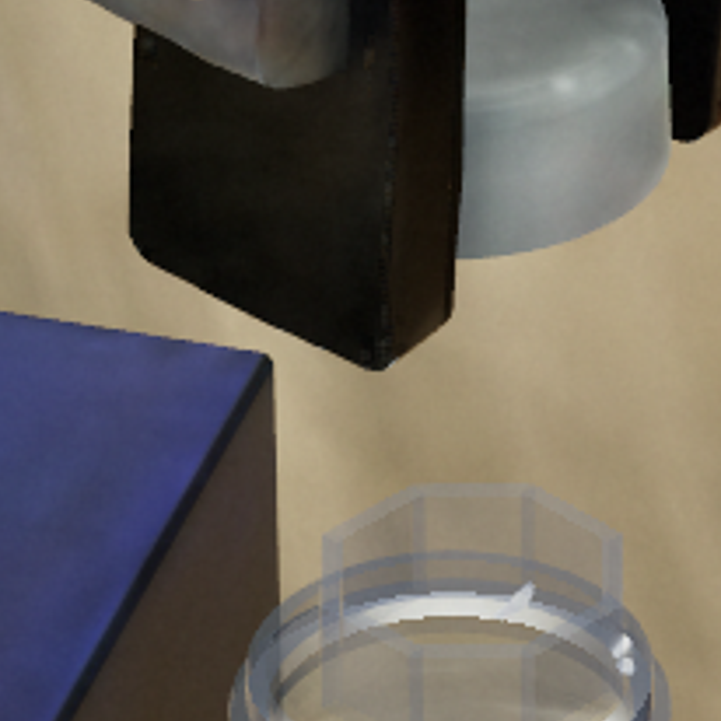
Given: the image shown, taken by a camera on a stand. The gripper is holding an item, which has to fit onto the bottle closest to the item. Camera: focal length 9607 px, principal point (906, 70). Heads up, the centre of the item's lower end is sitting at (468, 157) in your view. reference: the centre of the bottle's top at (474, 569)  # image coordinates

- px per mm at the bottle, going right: 14.9
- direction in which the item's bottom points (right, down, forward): [0.05, 0.87, 0.49]
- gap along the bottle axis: 32.7 mm
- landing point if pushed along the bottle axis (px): (470, 570)
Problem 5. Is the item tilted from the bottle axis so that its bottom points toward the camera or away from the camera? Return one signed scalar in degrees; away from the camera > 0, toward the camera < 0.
-2
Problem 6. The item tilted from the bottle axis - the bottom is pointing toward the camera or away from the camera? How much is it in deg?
toward, 2°
